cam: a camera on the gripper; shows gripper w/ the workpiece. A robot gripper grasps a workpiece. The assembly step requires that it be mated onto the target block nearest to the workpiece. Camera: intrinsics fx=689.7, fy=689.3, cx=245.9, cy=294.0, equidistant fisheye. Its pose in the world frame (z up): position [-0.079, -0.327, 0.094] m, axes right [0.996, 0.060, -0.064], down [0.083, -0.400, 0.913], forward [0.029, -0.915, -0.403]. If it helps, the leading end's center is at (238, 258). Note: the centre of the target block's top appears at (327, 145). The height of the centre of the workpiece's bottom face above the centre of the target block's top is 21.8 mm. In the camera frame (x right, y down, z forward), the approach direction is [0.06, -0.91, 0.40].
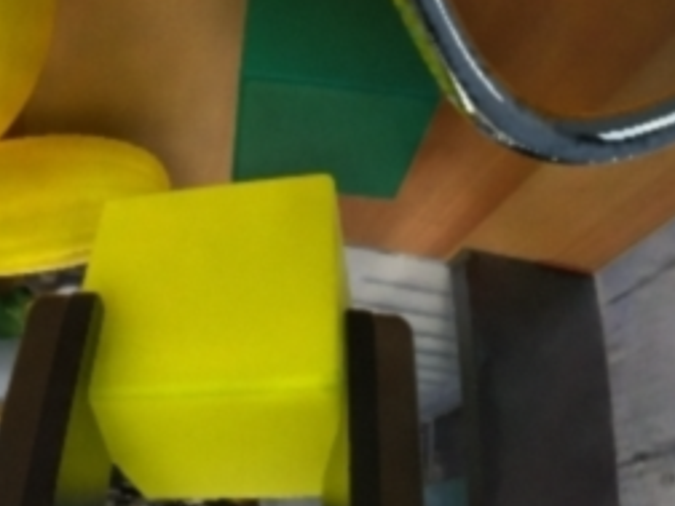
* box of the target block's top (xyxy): [229, 73, 445, 203]
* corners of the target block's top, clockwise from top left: (237, 73), (445, 98), (396, 203), (229, 187)
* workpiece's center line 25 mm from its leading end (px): (224, 422)
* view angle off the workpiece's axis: 49.5 degrees
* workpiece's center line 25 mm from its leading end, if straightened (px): (224, 438)
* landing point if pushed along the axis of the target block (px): (248, 132)

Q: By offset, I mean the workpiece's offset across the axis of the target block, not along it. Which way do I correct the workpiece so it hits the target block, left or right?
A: right

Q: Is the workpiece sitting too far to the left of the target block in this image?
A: Yes

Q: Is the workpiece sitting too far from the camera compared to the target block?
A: No

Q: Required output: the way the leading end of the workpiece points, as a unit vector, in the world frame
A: [0.01, -0.24, -0.97]

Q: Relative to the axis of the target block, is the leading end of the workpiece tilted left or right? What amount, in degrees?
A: left, 0.7 degrees

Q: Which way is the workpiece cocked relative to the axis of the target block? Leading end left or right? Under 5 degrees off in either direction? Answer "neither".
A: neither

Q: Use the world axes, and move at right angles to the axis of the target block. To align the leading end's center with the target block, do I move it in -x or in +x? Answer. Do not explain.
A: +x

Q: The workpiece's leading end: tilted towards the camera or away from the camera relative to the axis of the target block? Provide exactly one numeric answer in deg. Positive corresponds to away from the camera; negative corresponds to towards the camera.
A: +13.8

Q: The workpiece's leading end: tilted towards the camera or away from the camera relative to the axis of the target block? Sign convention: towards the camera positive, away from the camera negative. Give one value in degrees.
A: -13.8

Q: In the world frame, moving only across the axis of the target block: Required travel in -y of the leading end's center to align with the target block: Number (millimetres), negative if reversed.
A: +1.6

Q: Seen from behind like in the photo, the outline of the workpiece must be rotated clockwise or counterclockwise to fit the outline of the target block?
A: clockwise

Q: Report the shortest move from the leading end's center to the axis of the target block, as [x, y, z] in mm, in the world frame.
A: [12.4, -1.6, 0.0]

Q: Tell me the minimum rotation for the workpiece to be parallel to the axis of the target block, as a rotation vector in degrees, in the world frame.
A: [14, 1, 0]
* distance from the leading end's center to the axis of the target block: 12.5 mm
